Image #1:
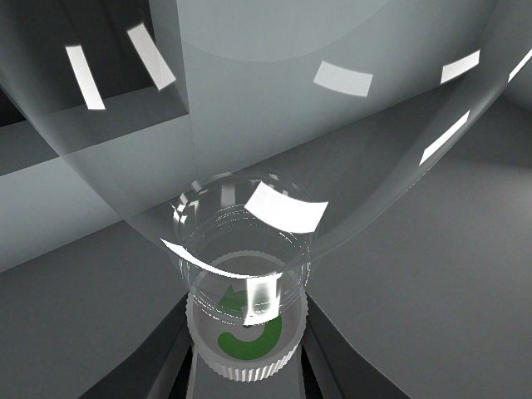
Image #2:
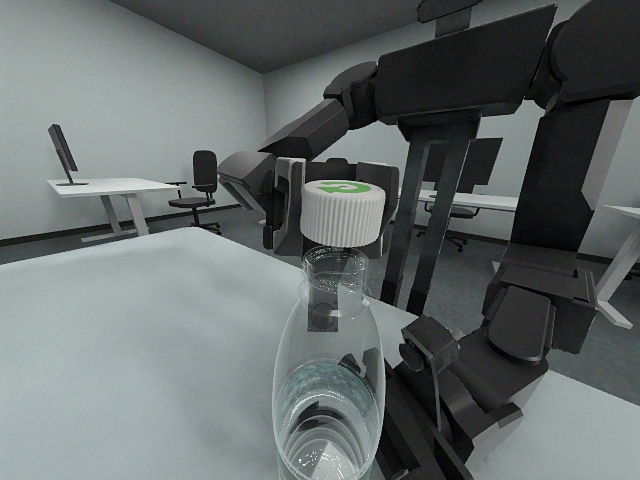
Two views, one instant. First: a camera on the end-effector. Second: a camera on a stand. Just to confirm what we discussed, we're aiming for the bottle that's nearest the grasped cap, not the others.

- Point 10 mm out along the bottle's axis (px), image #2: (337, 234)
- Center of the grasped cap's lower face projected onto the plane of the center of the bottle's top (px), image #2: (337, 253)
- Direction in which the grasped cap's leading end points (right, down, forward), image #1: [0.05, -0.60, -0.80]
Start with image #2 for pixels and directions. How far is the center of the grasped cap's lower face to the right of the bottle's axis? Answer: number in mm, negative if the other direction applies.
0.3
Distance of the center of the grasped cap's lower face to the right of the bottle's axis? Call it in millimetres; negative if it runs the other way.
0.3
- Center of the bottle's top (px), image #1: (245, 270)
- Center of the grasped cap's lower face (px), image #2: (339, 228)
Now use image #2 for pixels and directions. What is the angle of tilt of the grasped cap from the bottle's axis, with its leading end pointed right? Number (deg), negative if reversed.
-1.2
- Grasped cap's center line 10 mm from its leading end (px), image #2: (341, 204)
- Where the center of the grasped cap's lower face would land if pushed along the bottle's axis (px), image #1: (248, 282)
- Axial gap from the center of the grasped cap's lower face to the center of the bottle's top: 11.4 mm
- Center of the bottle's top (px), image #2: (336, 257)
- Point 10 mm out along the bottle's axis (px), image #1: (245, 290)
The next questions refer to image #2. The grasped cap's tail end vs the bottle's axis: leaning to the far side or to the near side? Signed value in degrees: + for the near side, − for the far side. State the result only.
5.4
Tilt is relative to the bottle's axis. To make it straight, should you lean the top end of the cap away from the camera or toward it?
away
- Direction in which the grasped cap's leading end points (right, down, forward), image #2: [-0.04, 0.89, 0.45]
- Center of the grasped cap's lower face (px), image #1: (247, 304)
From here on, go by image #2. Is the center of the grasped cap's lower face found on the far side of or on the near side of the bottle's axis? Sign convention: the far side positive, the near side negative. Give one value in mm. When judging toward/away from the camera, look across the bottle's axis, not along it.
3.2
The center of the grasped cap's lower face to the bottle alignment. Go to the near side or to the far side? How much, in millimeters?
3.2 mm to the near side
